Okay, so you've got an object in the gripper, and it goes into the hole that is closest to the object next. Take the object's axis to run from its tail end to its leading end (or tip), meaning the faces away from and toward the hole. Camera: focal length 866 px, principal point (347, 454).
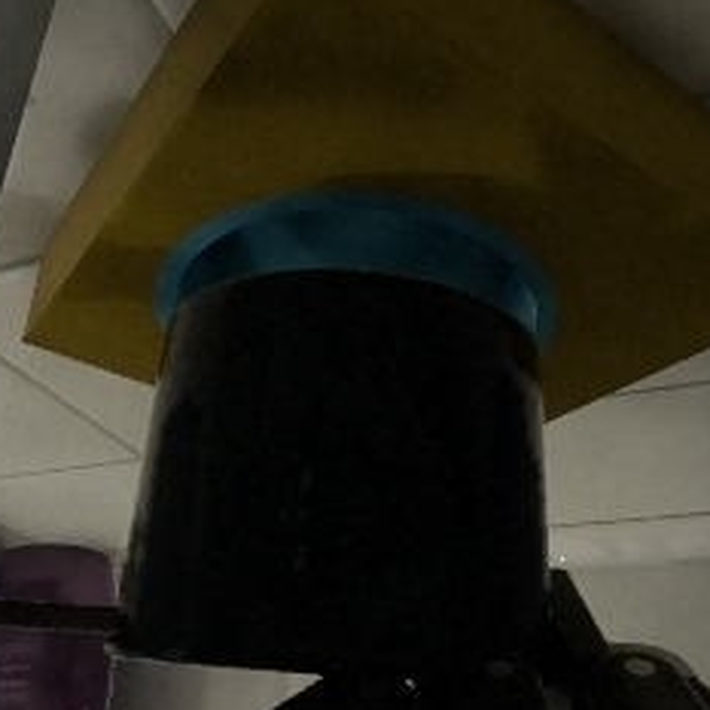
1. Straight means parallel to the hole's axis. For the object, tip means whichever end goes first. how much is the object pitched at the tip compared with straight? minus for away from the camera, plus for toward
+11°
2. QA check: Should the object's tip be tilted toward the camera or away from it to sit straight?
The tip should be tilted 11° away from the camera.
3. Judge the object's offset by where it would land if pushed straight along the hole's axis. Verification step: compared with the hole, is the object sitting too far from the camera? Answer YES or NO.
NO
